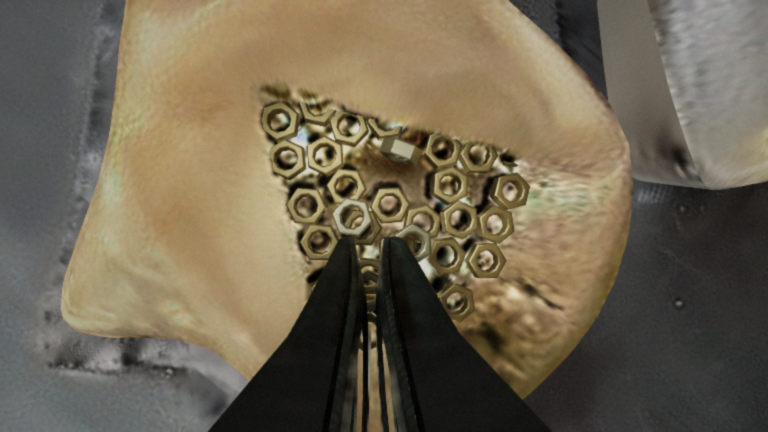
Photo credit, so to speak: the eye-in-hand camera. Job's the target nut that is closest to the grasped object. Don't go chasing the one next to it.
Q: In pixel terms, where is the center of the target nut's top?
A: [368, 276]
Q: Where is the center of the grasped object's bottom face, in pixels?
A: [368, 289]
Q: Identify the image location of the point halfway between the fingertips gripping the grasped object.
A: [367, 262]
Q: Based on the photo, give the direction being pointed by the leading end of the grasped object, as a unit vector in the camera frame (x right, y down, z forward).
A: [-0.03, 0.03, 1.00]
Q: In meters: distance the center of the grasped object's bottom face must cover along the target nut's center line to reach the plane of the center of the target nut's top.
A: Hard to tell from nearly end-on: roughly 0.000 to 0.010 m. A look from the side would settle it.
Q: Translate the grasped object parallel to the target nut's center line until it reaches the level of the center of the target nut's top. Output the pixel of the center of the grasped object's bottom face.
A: [368, 288]
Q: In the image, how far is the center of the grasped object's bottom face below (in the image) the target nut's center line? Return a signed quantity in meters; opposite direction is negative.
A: 0.003
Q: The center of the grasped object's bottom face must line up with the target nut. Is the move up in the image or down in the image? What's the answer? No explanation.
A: Up
